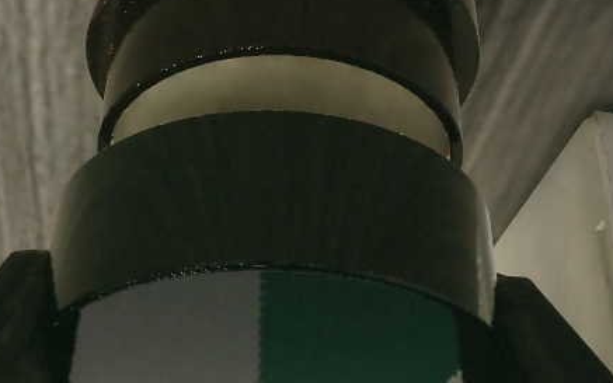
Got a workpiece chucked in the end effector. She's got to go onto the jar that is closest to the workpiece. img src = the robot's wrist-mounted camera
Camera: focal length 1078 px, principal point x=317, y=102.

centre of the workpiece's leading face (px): x=273, y=238
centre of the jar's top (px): x=281, y=165
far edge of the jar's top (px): x=278, y=256
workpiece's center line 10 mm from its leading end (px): x=271, y=326
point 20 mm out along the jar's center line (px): x=276, y=333
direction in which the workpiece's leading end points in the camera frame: [0.00, -0.79, 0.61]
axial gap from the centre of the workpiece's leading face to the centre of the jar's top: 9.0 mm
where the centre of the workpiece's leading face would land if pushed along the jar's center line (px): x=275, y=167
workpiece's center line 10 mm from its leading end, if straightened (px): x=270, y=326
